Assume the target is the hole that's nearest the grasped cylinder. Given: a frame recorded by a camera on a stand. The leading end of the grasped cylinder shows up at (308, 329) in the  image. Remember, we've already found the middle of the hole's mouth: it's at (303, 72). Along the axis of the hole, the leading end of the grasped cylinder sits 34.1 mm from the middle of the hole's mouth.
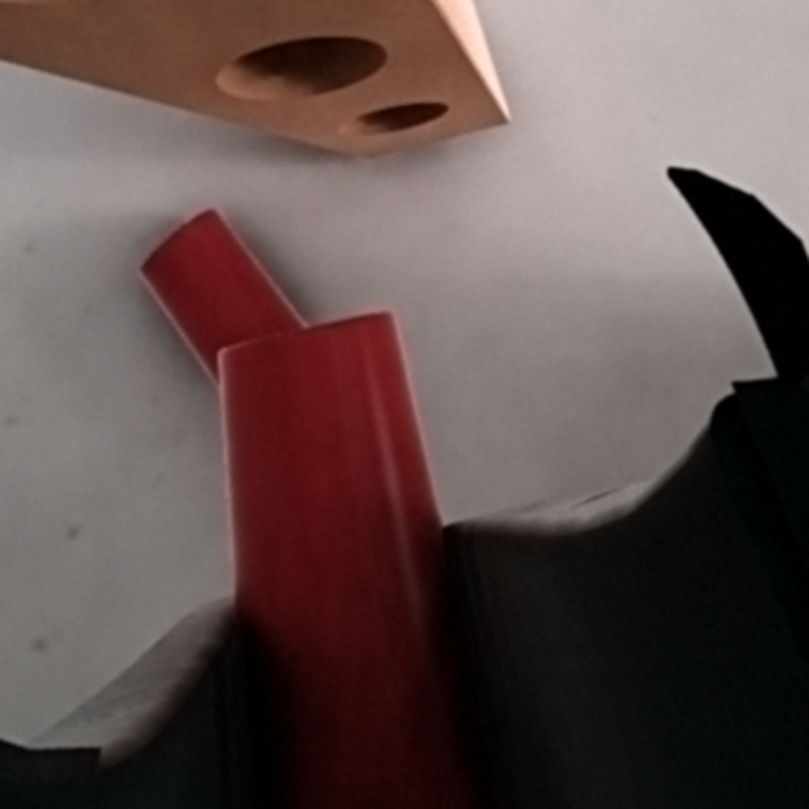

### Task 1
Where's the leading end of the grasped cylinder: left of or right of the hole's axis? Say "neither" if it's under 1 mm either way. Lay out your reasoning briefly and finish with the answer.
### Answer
Leading end at (308, 329), hole at (303, 72)
Gap along the axis ≈ 34.1 mm
Pushed straight in, it lands at (277, 90)
Its miss has a component of 28.5 px left
Scale that way ≈ 6.34 px/mm
Offset = 28.5 / 6.34 = 4.5 mm
Final answer: left
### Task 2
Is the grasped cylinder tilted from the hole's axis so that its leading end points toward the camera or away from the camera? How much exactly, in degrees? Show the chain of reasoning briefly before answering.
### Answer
Leading end at (308, 329)
30 mm back along its center line: (355, 655)
If it were straight, that would be at (348, 638)
The difference has a component of 22.0 px toward the camera
At about 6.36 px/mm, that's 22.0 / 6.36 = 3.5 mm
Its tail end leans asin(3.5 / 30) = 7° that way, so its leading end points away from the camera
Final answer: 7 degrees away
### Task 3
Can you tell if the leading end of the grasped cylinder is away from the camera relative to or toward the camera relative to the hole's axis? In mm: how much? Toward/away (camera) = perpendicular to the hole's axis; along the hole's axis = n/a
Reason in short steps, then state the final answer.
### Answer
Leading end at (308, 329), hole at (303, 72)
Gap along the axis ≈ 34.1 mm
Pushed straight in, it lands at (277, 90)
Its miss has a component of 14.3 px away from the camera
Scale that way ≈ 2.03 px/mm
Offset = 14.3 / 2.03 = 7.0 mm
Final answer: 7.0 mm away
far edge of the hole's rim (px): (305, 97)
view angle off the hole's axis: 71 degrees
